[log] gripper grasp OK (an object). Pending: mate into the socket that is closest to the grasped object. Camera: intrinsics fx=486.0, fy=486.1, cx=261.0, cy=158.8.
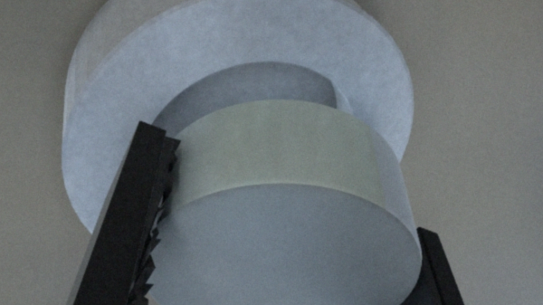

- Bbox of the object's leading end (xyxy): [154, 97, 402, 267]
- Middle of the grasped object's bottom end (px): [277, 197]
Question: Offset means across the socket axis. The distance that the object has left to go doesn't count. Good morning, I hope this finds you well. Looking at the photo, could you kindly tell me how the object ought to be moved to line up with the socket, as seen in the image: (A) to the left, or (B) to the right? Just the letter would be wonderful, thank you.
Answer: A
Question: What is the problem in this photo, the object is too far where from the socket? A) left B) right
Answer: B
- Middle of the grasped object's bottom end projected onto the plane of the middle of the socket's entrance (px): [258, 153]
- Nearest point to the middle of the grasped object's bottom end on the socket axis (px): [271, 206]
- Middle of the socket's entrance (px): [252, 162]
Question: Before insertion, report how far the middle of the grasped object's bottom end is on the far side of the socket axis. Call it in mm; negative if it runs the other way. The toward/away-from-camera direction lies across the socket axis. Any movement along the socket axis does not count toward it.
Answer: -2.7
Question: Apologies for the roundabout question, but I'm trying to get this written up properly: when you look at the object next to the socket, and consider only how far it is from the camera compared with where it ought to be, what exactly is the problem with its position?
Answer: It's too close to the camera
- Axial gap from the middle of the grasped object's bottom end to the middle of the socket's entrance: 20.5 mm
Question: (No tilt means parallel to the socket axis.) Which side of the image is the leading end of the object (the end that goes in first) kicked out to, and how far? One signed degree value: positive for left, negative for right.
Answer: -17.0°
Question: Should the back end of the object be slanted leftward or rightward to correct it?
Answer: It should be slanted rightward.
